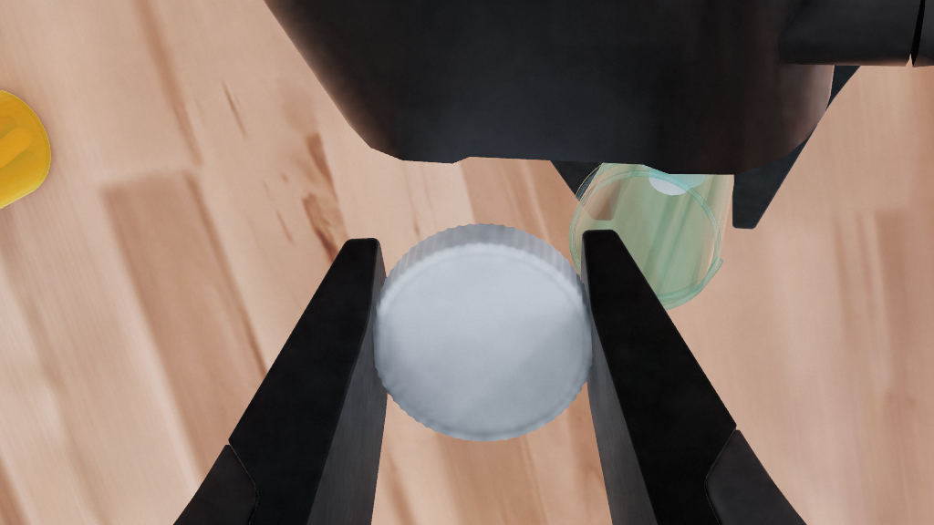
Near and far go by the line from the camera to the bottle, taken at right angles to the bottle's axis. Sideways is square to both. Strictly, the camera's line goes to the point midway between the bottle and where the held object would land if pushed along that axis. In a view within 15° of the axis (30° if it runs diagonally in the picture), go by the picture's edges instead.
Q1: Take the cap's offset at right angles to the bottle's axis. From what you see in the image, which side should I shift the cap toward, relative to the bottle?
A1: The right

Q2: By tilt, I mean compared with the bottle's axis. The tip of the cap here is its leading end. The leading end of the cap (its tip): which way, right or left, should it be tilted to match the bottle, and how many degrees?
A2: Right, 13°

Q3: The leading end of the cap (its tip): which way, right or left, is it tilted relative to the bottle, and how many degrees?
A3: Left, 13°

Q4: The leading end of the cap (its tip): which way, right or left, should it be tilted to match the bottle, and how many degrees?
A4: Right, 13°
